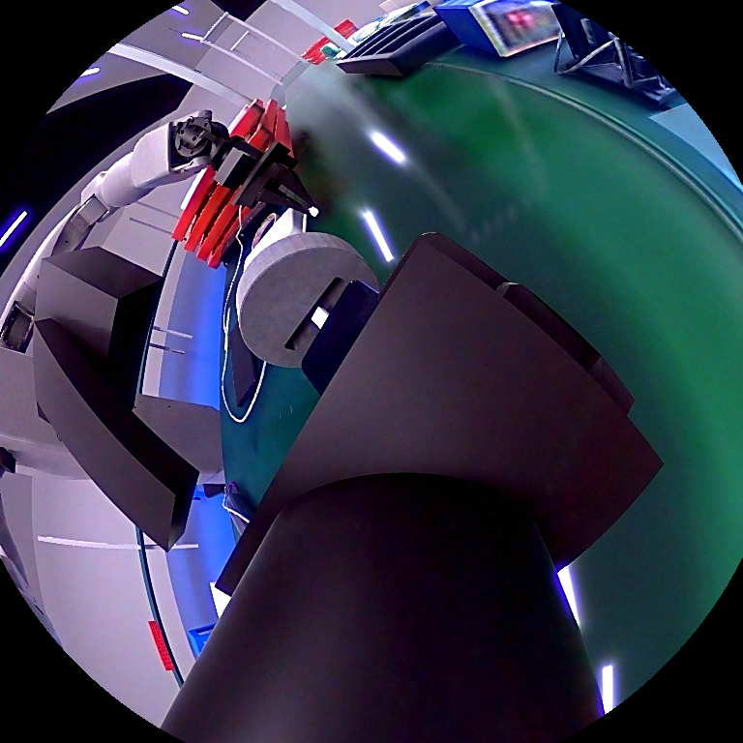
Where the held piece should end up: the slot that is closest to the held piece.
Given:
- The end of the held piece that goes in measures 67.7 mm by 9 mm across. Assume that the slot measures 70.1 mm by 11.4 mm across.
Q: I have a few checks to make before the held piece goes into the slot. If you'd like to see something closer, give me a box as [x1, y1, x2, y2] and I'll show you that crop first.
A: [230, 200, 400, 370]
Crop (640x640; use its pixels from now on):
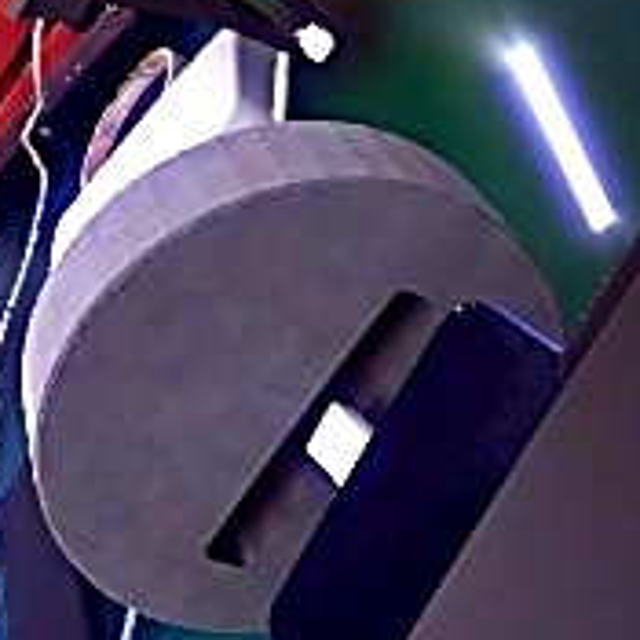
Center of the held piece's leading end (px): [328, 428]
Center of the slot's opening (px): [315, 436]
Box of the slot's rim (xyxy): [200, 285, 445, 569]
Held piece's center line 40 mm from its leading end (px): [436, 536]
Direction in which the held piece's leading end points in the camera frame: [-0.58, -0.59, 0.57]
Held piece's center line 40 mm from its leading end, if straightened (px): [399, 568]
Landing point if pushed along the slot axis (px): [325, 420]
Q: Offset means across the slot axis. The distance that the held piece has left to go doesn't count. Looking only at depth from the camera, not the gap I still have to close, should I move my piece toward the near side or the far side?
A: Toward the far side.
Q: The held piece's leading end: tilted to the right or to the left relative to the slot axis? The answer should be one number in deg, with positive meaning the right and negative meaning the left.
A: -11
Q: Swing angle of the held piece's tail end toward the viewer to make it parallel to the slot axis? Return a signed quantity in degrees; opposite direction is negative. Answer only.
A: -3
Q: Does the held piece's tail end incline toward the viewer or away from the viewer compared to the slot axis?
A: Toward
